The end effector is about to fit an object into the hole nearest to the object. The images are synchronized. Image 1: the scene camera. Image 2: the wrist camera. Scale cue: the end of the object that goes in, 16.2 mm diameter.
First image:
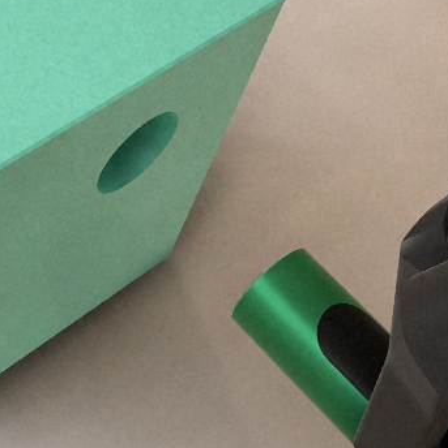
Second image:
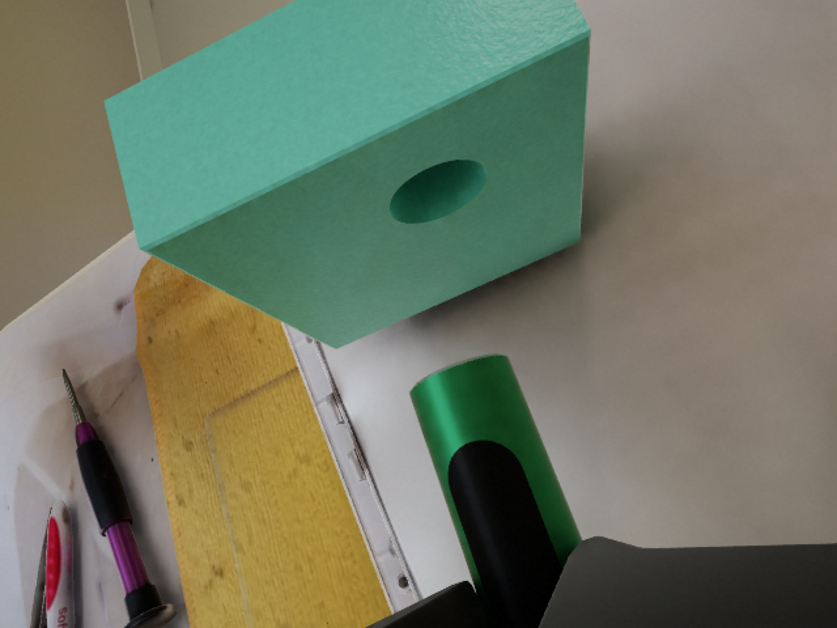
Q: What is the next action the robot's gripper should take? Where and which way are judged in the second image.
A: Shift the object 8.6 mm right and 10.0 mm away from the camera. Then push it straight in.
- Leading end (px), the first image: (265, 281)
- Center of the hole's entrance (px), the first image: (138, 152)
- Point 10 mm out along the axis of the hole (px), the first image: (177, 191)
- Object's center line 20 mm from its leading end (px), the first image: (356, 373)
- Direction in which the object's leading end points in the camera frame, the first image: [-0.63, -0.66, 0.40]
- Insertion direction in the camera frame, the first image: [-0.65, -0.66, 0.38]
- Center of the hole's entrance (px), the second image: (438, 193)
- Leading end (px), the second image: (457, 372)
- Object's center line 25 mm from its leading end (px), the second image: (519, 539)
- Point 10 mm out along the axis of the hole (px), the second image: (458, 239)
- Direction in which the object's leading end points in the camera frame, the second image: [-0.32, -0.89, 0.32]
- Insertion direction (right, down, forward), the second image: [-0.35, -0.88, 0.32]
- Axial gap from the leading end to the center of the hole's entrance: 34.4 mm
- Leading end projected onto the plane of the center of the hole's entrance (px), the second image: (383, 187)
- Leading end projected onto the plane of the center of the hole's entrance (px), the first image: (118, 136)
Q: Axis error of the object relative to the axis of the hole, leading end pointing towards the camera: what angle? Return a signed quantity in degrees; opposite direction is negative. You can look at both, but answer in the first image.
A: -1
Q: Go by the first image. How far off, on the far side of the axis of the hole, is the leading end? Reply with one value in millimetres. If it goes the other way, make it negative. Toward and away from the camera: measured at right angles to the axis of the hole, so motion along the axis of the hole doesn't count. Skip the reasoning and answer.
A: -13.1
